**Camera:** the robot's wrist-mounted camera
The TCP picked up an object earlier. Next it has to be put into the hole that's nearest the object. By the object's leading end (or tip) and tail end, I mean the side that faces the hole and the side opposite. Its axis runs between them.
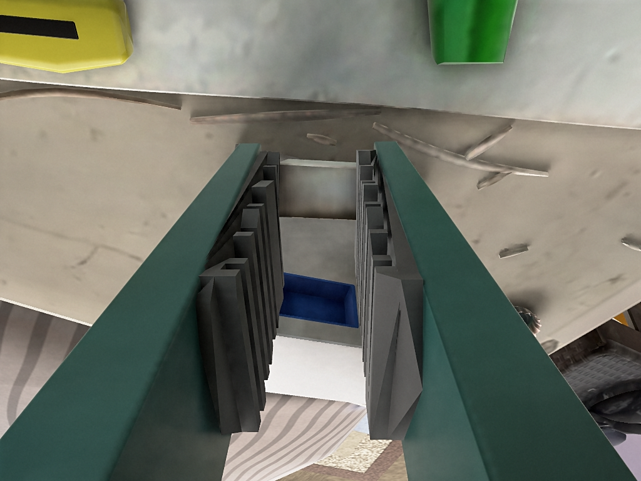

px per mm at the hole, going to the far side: 3.0
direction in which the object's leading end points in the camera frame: [-0.01, 0.96, 0.27]
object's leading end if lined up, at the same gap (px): x=345, y=218
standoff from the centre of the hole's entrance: 26 mm
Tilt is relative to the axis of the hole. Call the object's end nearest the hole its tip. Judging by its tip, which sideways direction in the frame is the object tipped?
Right
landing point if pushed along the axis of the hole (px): x=293, y=294
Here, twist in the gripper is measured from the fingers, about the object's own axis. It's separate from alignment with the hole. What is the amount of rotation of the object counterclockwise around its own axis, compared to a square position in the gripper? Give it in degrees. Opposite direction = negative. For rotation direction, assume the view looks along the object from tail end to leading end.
-8
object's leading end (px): x=321, y=213
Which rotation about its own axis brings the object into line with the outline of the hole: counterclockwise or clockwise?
counterclockwise
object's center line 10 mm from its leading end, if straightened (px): x=335, y=172
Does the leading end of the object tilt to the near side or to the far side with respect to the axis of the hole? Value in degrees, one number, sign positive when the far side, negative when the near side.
-23
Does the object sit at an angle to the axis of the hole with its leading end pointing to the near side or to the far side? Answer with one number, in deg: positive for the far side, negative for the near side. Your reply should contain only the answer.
-23
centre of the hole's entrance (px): x=314, y=298
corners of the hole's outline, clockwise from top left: x=275, y=272, x=351, y=286, x=354, y=325, x=272, y=312
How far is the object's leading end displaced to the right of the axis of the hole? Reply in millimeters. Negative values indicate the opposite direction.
-5
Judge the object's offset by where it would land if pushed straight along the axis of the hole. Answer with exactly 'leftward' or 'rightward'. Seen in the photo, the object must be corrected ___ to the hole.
rightward
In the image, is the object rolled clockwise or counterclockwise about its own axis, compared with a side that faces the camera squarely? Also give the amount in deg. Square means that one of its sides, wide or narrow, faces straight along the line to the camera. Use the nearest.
clockwise, 8°
